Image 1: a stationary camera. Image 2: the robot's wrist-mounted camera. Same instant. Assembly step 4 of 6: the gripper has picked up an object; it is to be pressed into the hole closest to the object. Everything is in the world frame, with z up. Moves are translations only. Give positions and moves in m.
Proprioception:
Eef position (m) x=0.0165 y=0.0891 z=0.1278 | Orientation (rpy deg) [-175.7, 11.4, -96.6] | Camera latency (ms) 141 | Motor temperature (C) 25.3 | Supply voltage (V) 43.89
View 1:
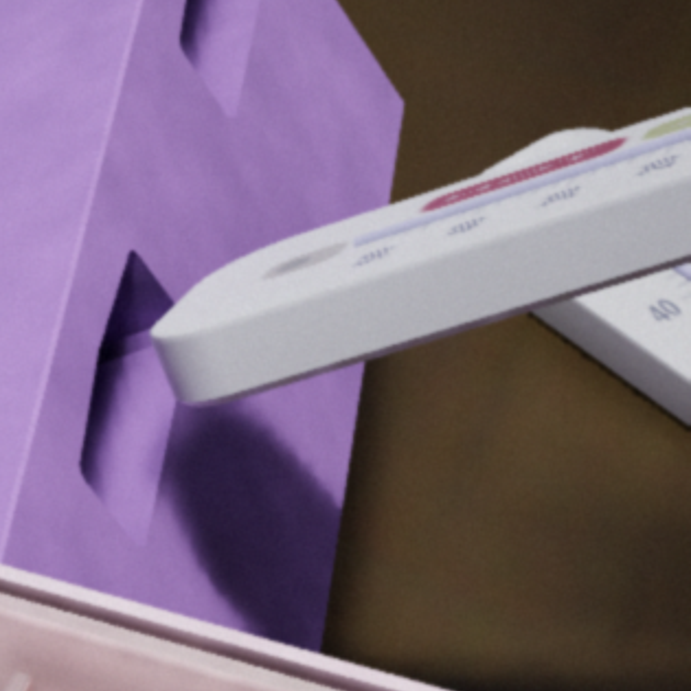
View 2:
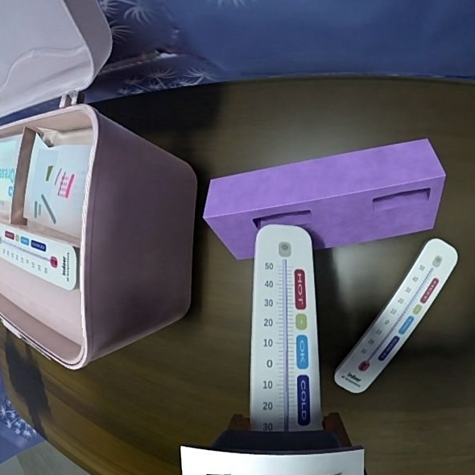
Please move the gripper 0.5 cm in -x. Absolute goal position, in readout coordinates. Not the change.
x=0.0115 y=0.0891 z=0.1278
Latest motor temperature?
25.3 C
